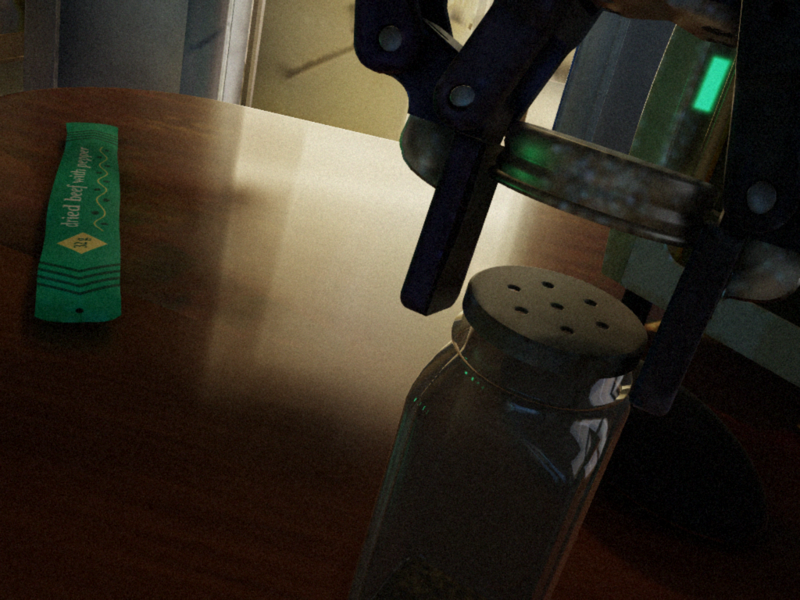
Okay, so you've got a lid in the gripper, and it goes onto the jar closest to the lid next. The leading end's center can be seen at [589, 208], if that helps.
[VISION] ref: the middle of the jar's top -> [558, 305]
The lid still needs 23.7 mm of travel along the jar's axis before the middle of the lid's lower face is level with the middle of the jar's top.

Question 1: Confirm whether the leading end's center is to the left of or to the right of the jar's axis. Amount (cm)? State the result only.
0.0 cm
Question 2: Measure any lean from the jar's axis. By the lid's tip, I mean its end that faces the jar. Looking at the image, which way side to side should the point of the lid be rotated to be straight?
Right
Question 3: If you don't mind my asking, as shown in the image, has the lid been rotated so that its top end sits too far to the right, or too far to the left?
Its top end sits 2.7° too far to the right.
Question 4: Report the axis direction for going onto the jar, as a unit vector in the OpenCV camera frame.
[-0.21, 0.88, 0.42]
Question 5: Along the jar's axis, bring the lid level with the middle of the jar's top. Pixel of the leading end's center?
[556, 309]
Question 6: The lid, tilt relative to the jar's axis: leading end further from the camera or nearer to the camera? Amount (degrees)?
10.5° nearer
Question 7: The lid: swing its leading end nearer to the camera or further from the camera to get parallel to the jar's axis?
further
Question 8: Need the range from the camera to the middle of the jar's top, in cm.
18.6 cm
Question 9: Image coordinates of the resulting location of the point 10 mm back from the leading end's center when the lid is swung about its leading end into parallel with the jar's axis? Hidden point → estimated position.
[605, 162]
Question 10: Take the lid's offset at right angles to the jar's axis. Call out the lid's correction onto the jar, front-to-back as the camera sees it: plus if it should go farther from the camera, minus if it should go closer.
+2 mm
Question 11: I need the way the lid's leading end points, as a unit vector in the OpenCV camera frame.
[-0.30, 0.92, 0.26]
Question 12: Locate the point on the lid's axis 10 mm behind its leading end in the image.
[607, 161]
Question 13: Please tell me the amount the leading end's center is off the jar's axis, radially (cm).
0.2
